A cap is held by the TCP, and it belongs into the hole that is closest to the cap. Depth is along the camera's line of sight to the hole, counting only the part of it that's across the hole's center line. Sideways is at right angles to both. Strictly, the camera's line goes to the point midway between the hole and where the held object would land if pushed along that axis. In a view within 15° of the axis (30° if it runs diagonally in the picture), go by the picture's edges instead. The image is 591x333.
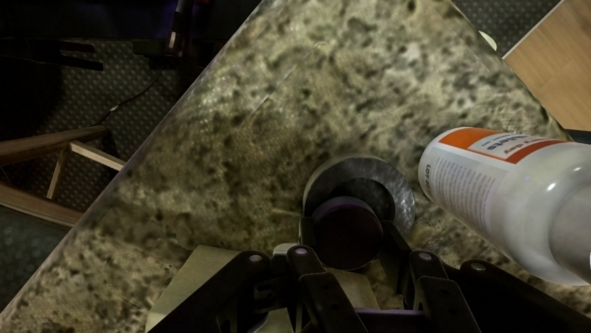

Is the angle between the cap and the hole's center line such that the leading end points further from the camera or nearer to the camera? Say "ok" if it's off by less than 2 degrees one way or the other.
Nearer

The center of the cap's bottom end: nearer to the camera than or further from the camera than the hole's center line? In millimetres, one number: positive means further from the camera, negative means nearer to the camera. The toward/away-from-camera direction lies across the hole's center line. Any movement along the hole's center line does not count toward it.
4.1

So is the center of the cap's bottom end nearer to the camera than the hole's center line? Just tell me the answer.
No
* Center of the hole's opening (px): (359, 212)
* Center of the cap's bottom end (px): (342, 227)
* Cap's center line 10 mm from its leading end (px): (345, 236)
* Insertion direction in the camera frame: [0.01, -0.21, 0.98]
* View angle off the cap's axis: 29 degrees
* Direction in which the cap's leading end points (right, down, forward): [-0.02, -0.27, 0.96]
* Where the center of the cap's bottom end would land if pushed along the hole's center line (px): (342, 226)
